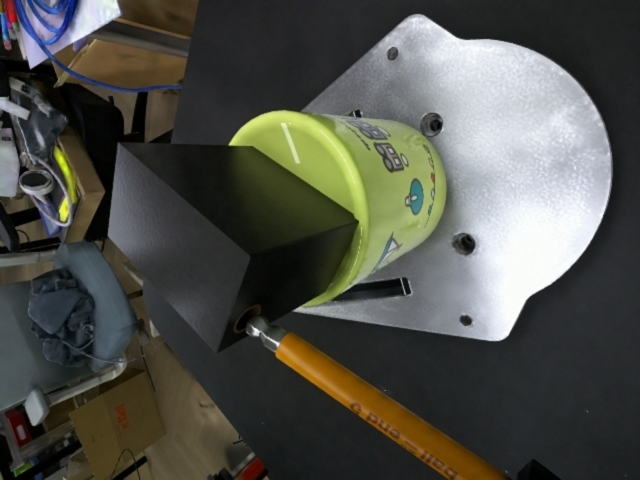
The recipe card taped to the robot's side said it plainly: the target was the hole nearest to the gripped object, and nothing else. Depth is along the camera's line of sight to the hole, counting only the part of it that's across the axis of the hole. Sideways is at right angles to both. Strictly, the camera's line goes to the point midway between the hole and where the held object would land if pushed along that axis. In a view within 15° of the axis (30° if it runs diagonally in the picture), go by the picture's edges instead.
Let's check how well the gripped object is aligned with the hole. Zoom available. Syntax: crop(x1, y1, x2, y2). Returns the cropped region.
crop(190, 260, 330, 400)
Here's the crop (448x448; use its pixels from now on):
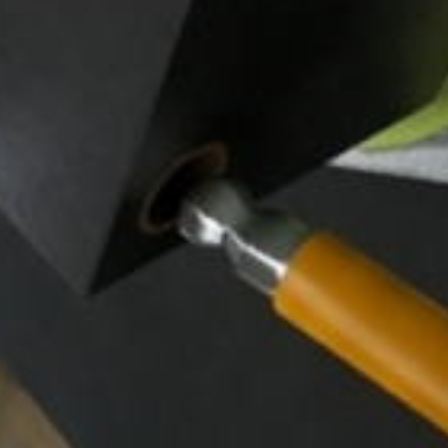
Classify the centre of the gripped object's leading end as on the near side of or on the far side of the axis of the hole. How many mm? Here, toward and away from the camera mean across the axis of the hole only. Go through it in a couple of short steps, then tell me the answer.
Leading end at (195, 197), hole at (184, 188)
Gap along the axis ≈ 2.0 mm
Pushed straight in, it lands at (180, 182)
Its miss has a component of 7.3 px to the near side
Scale that way ≈ 4.46 px/mm
Offset = 7.3 / 4.46 = 1.6 mm
=> 1.6 mm to the near side
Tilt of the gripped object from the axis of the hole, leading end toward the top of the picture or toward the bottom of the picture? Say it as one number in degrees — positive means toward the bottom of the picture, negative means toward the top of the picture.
9
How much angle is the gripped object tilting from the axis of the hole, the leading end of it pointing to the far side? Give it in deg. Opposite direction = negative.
-2
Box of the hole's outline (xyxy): [147, 150, 220, 225]
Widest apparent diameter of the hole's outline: 98 px
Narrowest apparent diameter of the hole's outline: 37 px
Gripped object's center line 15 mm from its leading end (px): (333, 291)
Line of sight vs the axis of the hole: 67°
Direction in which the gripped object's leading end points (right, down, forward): [-0.83, -0.46, 0.31]
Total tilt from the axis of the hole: 9°
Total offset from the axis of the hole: 1.6 mm
